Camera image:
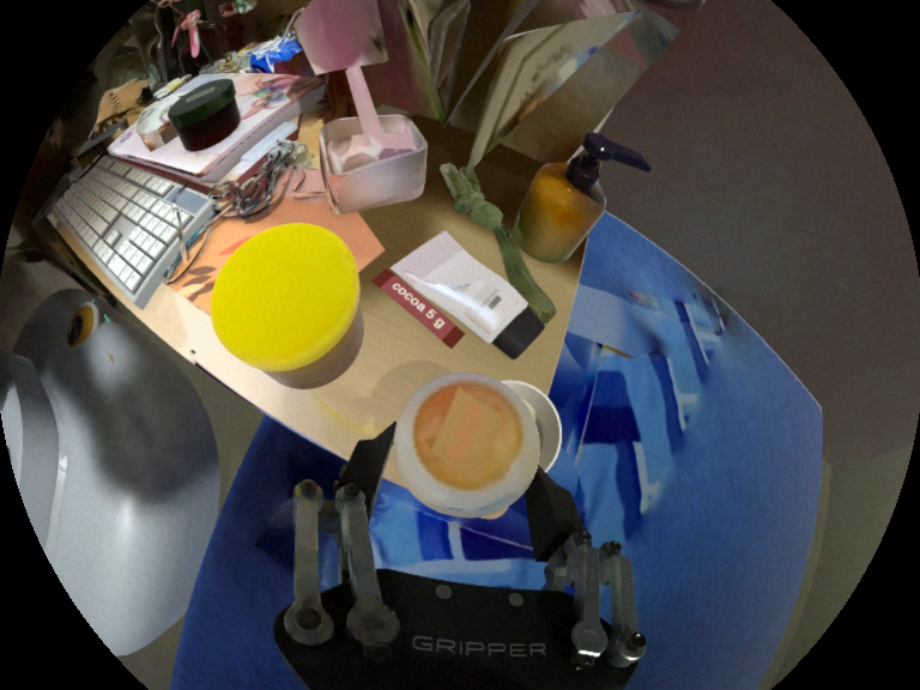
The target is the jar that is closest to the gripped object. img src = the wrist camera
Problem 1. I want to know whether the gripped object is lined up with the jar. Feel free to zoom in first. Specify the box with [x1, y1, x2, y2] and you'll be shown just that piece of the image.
[220, 280, 580, 640]
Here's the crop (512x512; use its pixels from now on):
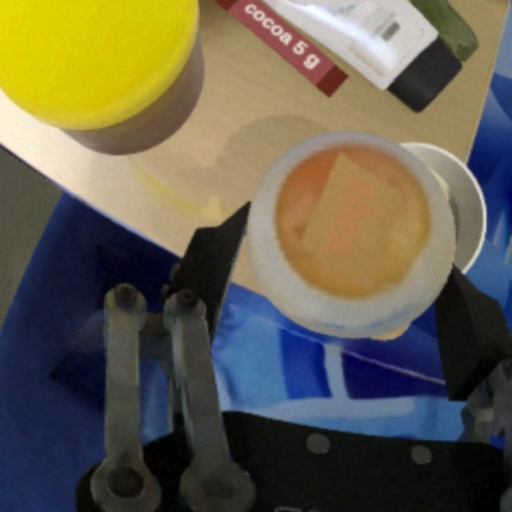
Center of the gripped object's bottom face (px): (346, 237)
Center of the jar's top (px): (418, 217)
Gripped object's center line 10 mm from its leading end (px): (353, 232)
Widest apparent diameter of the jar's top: 151 px
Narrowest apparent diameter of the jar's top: 143 px
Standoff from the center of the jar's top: 14.6 mm
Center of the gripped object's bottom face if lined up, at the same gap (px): (431, 213)
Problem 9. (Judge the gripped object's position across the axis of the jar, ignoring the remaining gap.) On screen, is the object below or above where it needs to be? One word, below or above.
below
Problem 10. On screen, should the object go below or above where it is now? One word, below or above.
above
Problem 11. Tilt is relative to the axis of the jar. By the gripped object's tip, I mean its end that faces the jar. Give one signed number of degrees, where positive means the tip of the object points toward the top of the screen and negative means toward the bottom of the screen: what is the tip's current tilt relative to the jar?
-6.6
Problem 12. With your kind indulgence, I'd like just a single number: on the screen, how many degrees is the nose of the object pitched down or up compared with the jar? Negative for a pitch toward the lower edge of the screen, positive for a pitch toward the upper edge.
-6.6°
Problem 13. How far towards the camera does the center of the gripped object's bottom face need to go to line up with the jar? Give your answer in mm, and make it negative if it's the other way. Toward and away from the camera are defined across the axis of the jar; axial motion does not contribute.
-32.8
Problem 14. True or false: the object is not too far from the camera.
True
